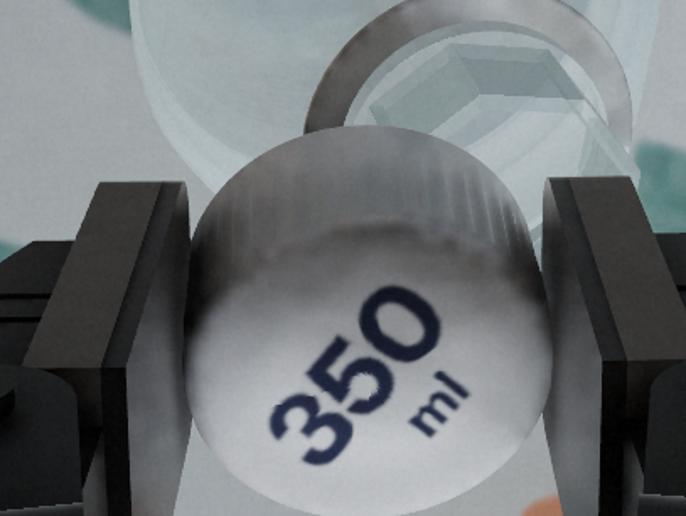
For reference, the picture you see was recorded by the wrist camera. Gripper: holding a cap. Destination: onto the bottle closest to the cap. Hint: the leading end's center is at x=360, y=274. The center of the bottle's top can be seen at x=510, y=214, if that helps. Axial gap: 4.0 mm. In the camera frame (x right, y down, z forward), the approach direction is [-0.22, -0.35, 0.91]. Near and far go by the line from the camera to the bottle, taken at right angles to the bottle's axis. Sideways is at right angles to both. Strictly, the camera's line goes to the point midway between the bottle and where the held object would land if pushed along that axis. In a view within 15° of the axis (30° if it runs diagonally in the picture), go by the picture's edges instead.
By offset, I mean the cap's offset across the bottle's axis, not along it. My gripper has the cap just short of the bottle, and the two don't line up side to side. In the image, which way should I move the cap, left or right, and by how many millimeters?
Right, 13.9 mm

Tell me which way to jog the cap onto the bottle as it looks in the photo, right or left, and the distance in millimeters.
Right, 13.9 millimeters

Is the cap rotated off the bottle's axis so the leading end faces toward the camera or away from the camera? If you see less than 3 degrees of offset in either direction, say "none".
none

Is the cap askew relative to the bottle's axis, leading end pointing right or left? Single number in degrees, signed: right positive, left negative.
8

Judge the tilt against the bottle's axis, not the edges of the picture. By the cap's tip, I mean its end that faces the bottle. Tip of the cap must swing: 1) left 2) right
1

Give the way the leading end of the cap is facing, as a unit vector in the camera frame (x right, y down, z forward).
[-0.10, -0.43, 0.90]

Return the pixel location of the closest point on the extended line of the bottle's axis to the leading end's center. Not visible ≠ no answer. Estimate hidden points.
x=522, y=236

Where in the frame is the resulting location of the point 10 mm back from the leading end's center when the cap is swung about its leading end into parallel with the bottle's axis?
x=384, y=336

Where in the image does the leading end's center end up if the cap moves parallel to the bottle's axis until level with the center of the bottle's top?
x=352, y=250
